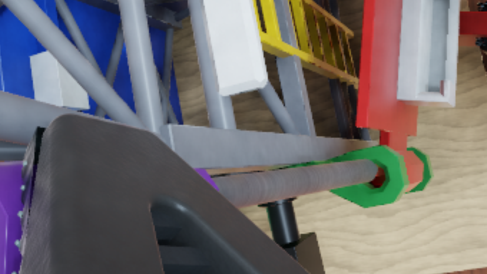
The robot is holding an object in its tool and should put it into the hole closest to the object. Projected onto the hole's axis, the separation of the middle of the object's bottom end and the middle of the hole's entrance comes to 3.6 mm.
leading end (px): (374, 169)
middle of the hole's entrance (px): (372, 176)
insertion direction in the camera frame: [0.36, 0.10, 0.93]
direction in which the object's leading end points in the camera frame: [0.52, 0.05, 0.85]
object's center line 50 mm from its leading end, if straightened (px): (325, 175)
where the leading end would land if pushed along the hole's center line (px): (376, 168)
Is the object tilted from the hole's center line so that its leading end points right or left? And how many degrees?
right, 10.3°
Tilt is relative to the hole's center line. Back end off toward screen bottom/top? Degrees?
Toward screen bottom, 2.2°
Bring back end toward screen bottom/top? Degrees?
Toward screen top, 2.2°
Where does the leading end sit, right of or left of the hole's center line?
right
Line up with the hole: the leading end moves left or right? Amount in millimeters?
left, 1.3 mm
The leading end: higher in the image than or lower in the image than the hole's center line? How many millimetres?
higher, 2.1 mm
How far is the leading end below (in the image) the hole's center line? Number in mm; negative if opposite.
-2.1
